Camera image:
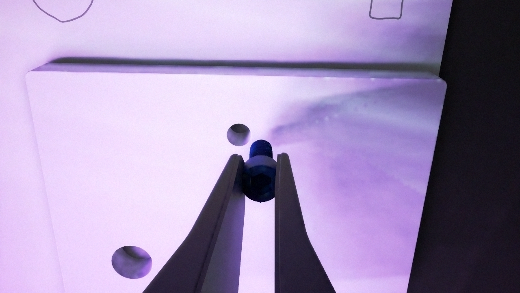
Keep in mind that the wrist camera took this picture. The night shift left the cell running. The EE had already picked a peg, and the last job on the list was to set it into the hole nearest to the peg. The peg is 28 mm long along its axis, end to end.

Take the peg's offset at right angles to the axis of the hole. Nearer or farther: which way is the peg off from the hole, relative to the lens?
Farther

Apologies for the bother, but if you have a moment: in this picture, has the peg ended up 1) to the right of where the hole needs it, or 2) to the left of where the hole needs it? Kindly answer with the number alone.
1

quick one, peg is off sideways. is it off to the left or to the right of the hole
to the right

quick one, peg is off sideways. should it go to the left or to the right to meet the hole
to the left
